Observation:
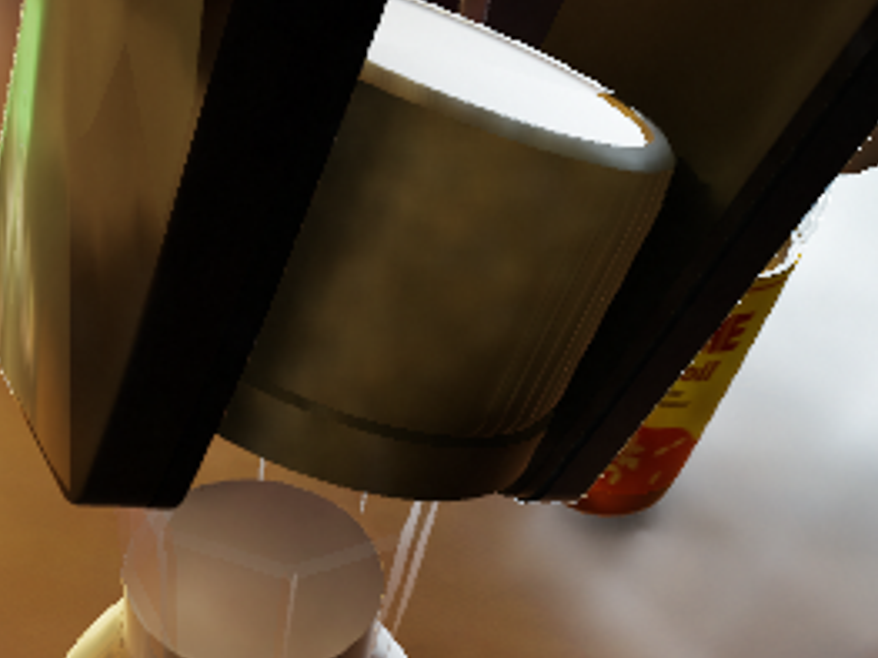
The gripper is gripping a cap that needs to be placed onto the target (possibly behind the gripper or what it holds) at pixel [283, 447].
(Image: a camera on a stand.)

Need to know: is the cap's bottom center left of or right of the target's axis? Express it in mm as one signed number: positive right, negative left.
2.3
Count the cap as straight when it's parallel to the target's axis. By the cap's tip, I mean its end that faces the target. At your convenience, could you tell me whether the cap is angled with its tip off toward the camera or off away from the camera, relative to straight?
Toward
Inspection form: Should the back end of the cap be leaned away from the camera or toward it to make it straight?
The back end should be leaned 13° toward the camera.
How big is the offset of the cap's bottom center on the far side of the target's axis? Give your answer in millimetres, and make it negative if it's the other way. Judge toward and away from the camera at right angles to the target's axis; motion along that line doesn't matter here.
-0.4
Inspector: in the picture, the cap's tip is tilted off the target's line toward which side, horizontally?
Left
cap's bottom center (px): (323,365)
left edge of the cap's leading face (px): (103,290)
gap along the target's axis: 8.3 mm
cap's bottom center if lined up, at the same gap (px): (292,359)
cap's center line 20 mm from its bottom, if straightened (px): (366,55)
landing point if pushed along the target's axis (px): (311,454)
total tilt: 18°
